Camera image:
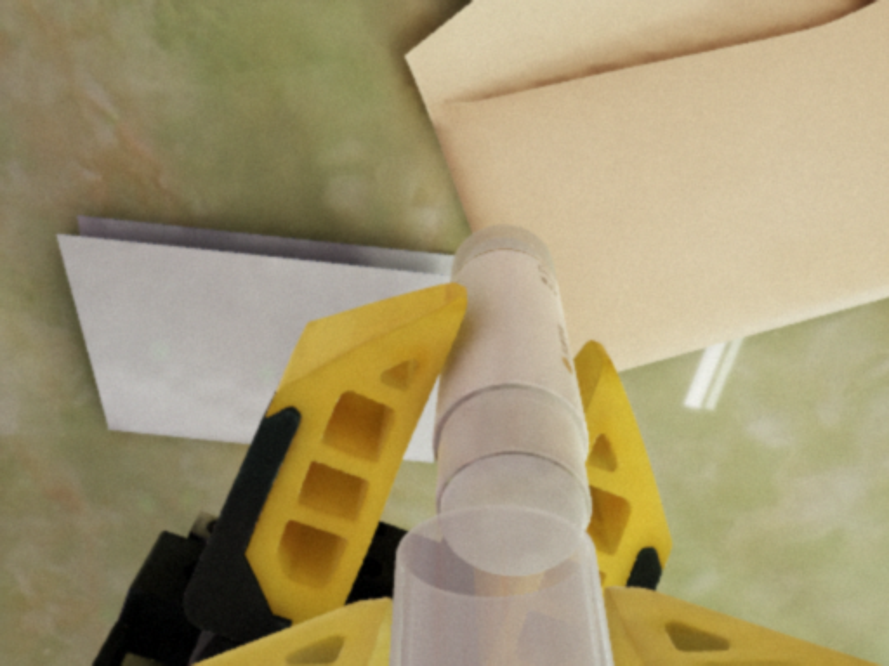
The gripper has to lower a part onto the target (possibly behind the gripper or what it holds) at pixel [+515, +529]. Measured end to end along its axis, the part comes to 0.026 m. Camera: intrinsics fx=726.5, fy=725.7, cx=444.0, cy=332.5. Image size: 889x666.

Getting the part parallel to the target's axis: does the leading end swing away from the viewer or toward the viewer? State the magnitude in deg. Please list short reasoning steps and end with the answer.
If it were straight, the part would be seen about 45° from end-on
It's seen about 62° from end-on
Its rear end leans 62 - 45 = 17° away from the viewer, so its leading end points toward the viewer
So: away, 17 degrees
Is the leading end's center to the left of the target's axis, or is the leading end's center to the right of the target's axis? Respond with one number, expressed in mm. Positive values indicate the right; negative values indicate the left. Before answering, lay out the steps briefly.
Leading end at [494, 555], target at [515, 529]
Gap along the axis ≈ 7.2 mm
Pushed straight on, it lands at [493, 516]
Its miss has a component of 20.8 px to the left
Scale that way ≈ 7.26 px/mm
Offset = 20.8 / 7.26 = 2.9 mm
So: -2.9
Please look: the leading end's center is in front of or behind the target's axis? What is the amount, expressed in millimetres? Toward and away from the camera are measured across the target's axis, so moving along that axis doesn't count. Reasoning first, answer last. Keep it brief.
Leading end at [494, 555], target at [515, 529]
Gap along the axis ≈ 7.2 mm
Pushed straight on, it lands at [493, 516]
Its miss has a component of 14.3 px toward the viewer
Scale that way ≈ 5.46 px/mm
Offset = 14.3 / 5.46 = 2.6 mm
So: in front, 2.6 mm
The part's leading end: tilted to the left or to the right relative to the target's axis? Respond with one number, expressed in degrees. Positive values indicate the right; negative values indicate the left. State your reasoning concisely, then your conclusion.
Leading end at [494, 555]
10 mm back along its center line: [498, 633]
If it were straight, that would be at [497, 619]
The difference has a component of 0.4 px to the right
At about 8.5 px/mm, that's 0.4 / 8.5 = 0.0 mm
Its rear end leans asin(0.0 / 10) = 0° that way
So: 0
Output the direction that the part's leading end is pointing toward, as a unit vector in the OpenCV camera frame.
[0.00, -0.71, 0.70]
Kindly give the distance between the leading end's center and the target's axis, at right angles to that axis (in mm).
3.9 mm
